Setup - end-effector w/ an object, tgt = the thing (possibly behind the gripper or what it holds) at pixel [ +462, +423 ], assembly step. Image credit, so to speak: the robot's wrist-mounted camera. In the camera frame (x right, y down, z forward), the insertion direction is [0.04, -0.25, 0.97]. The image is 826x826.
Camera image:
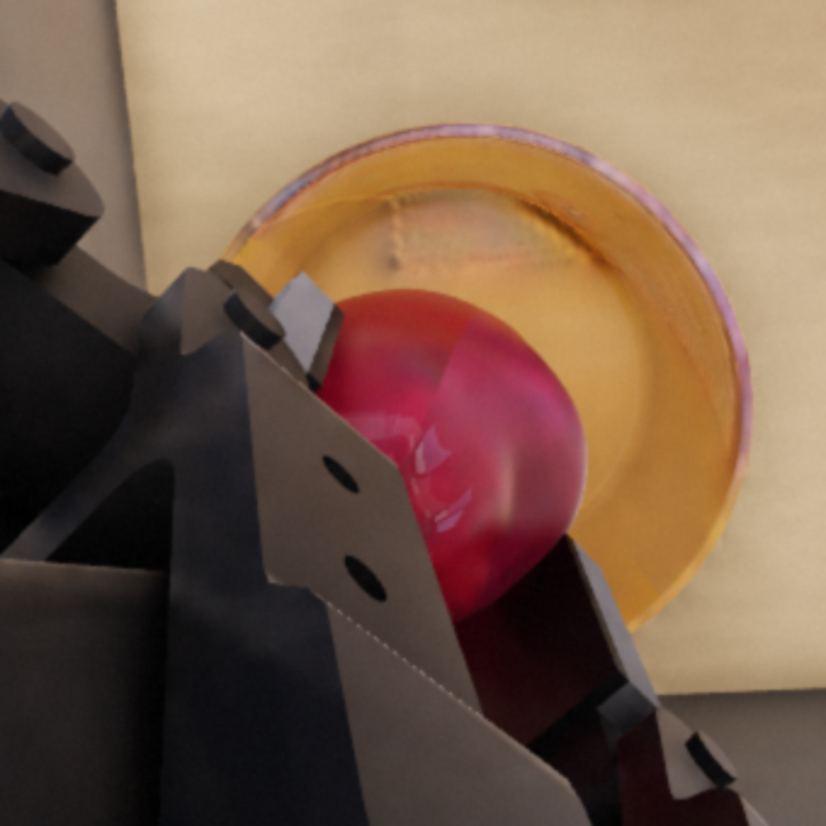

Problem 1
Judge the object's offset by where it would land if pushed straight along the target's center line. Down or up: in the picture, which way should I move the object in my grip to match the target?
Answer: up
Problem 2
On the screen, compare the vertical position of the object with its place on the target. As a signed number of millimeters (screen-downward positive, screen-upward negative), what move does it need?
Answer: -0.7 mm
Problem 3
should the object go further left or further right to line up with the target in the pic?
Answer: further right
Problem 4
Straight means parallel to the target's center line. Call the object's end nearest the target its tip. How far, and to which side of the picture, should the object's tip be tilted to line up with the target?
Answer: 5° to the left
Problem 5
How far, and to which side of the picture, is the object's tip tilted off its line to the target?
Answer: 5° to the right
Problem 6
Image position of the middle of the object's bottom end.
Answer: x=403, y=443
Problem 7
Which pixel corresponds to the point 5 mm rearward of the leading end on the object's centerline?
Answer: x=398, y=452
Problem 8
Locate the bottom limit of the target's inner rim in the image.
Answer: x=459, y=675
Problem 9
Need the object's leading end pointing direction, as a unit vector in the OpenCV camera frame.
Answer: [0.13, -0.25, 0.96]
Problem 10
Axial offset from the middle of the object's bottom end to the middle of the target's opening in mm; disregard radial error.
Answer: Hard to tell from nearly end-on: about 0 to 16 mm. A look from the side would settle it.
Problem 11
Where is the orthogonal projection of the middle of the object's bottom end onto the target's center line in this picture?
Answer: x=463, y=439
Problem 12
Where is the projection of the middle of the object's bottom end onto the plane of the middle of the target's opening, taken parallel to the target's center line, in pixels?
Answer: x=407, y=427
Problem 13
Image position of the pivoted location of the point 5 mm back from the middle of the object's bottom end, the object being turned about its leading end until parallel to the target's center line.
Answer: x=402, y=452
